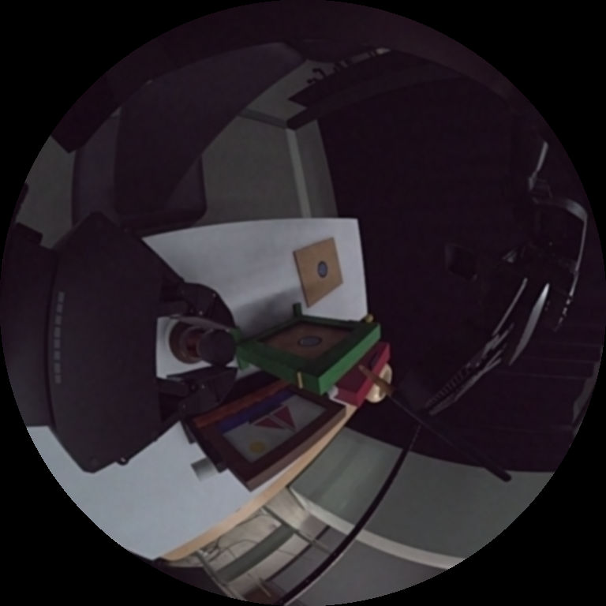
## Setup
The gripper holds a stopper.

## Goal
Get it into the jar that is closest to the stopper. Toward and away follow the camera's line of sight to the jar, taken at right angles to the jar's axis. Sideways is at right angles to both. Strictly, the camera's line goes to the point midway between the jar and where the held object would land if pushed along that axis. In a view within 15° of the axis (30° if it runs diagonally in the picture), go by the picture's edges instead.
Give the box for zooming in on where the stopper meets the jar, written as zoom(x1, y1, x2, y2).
zoom(150, 290, 250, 390)
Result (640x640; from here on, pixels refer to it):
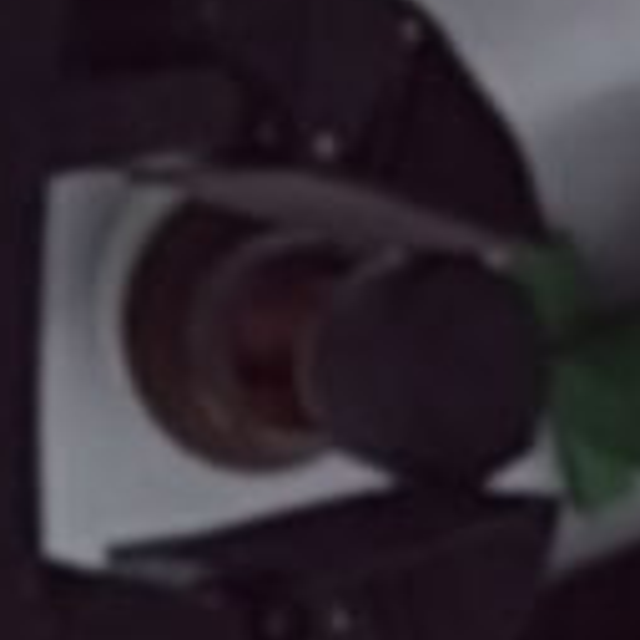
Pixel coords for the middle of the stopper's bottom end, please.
(345, 368)
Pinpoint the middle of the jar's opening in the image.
(307, 354)
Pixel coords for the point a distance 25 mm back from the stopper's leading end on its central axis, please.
(457, 370)
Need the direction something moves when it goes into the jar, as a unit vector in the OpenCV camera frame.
[-0.74, -0.06, 0.67]
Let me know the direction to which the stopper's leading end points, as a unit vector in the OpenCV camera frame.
[-0.91, 0.13, 0.40]
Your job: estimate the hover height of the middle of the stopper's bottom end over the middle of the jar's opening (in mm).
10.4 mm
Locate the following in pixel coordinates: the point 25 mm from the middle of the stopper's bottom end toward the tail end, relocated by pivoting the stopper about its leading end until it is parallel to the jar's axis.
(413, 414)
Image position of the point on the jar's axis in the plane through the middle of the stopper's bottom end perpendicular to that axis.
(330, 371)
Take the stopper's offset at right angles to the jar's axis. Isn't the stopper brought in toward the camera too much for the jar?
No
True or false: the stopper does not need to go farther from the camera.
True
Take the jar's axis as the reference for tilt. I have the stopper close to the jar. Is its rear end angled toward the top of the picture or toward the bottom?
Top
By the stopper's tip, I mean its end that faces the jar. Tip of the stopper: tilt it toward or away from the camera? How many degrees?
Away, 8°
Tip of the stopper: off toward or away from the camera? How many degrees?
Toward, 8°
